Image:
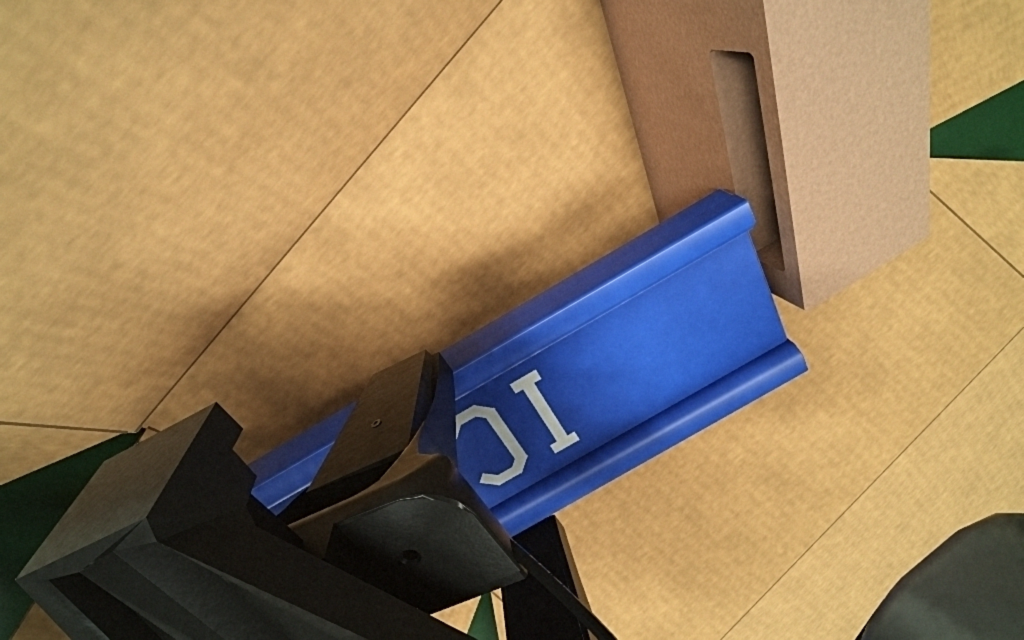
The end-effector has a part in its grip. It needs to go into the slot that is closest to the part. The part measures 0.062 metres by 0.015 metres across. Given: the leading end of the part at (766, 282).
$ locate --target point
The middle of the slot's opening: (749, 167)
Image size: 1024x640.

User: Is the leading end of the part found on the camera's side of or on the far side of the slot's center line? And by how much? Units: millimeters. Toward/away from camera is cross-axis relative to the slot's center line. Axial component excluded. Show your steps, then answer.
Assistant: Leading end at (766, 282), slot at (749, 167)
Gap along the axis ≈ 4.1 mm
Pushed straight in, it lands at (778, 276)
Its miss has a component of 33.5 px away from the camera
Scale that way ≈ 1.99 px/mm
Offset = 33.5 / 1.99 = 16.8 mm
Answer: 16.8 mm to the far side

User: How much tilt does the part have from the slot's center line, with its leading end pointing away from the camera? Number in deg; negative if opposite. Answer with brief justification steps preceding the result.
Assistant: If it were straight, the part would be seen about 61° from end-on
It's seen about 72° from end-on
Its rear end leans 72 - 61 = 11° away from the camera, so its leading end points towards the camera
Answer: -11

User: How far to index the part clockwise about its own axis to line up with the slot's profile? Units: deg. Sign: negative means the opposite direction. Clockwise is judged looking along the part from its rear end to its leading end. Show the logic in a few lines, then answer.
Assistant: Across its leading end, its midline runs from (733, 192) to (795, 360)
Matched to the slot, that would run from (740, 195) to (789, 355)
So it's rolled about 6° counterclockwise
Answer: +6

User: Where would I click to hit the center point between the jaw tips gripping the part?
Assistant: (480, 441)

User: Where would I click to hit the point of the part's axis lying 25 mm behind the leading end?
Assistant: (691, 326)

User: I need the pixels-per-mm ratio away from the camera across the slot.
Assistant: 2.2

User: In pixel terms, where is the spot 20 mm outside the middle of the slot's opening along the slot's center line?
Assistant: (688, 202)

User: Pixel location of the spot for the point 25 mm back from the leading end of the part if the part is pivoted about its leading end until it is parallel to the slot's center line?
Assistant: (696, 325)
